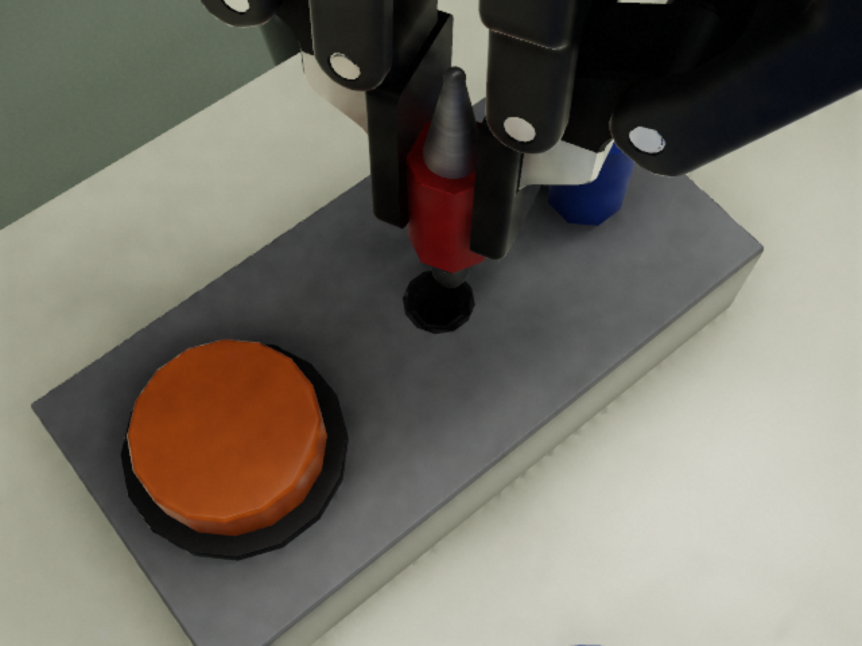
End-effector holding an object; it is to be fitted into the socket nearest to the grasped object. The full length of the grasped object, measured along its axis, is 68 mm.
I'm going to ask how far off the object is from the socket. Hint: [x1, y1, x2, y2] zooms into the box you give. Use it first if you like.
[380, 170, 540, 330]
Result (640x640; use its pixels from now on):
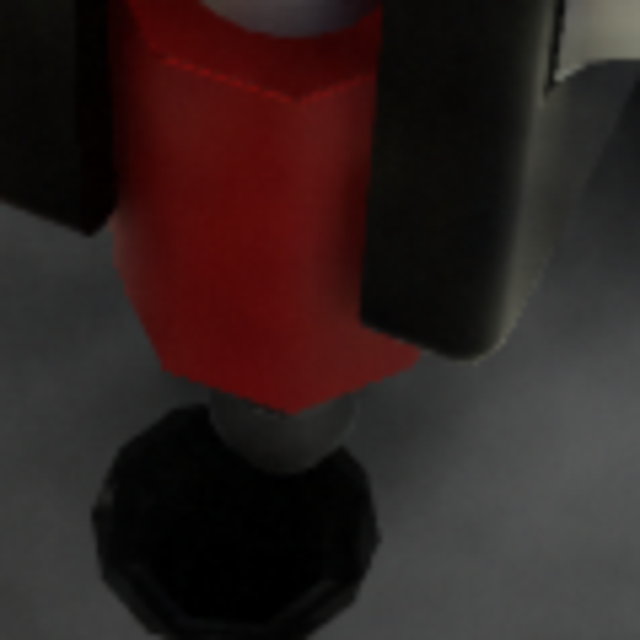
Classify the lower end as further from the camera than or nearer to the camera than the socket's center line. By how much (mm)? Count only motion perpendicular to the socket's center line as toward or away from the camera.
4.8 mm further
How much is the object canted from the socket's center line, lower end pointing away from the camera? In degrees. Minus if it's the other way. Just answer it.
-1
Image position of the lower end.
[283, 435]
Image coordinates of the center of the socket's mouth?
[235, 525]
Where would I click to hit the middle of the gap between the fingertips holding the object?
[309, 138]
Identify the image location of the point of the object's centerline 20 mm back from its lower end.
[287, 242]
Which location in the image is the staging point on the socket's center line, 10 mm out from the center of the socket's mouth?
[235, 441]
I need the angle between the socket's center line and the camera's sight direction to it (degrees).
26
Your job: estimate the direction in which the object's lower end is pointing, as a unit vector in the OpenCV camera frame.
[0.01, 0.43, 0.90]
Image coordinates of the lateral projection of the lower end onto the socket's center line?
[235, 515]
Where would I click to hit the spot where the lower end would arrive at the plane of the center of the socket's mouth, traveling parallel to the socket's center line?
[282, 445]
